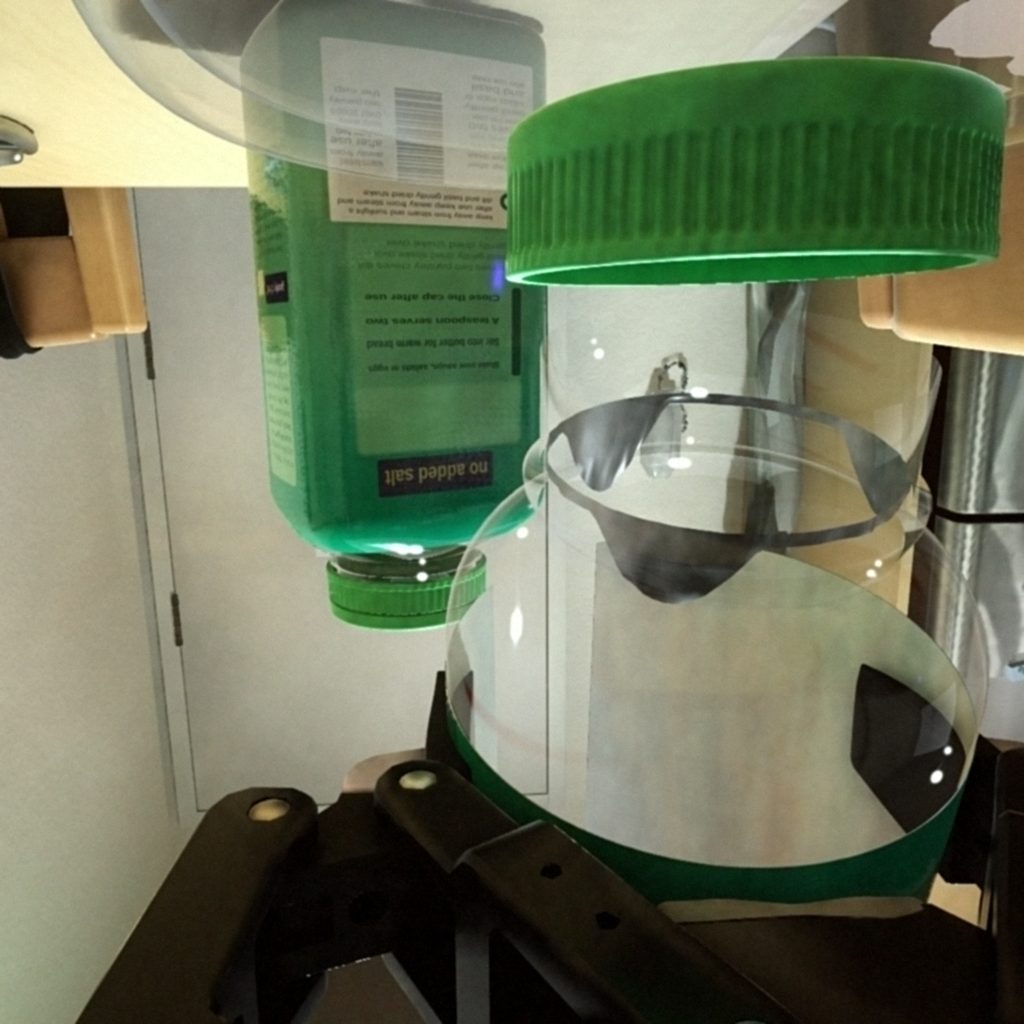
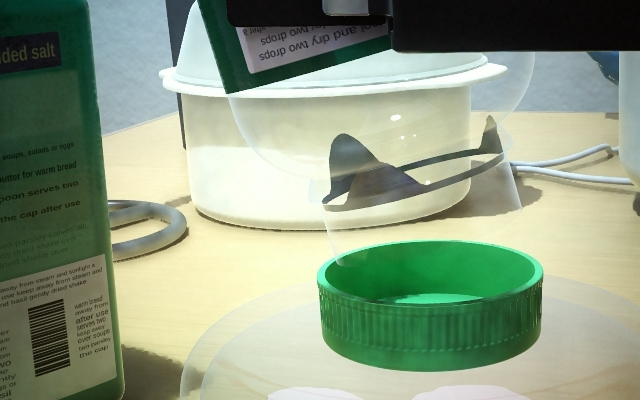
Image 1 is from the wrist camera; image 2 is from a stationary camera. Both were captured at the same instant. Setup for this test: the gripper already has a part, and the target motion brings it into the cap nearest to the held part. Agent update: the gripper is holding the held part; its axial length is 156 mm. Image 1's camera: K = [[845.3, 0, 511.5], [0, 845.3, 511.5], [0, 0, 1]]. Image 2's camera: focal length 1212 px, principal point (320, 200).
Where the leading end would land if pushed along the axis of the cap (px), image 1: (735, 269)
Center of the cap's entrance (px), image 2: (428, 271)
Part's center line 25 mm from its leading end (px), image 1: (712, 517)
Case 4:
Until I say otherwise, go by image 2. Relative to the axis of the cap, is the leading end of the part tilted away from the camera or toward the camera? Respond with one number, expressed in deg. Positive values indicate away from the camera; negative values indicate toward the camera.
-4
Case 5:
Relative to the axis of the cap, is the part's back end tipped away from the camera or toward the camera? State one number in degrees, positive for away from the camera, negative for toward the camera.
4
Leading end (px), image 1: (731, 348)
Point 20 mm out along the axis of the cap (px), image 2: (426, 197)
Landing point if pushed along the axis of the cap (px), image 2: (429, 271)
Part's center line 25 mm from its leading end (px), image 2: (402, 143)
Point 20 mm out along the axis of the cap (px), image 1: (727, 423)
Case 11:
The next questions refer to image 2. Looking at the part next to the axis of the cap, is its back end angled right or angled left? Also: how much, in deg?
Left, 14°
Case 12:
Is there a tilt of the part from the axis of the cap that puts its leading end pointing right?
Yes
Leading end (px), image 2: (428, 234)
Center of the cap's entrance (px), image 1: (734, 269)
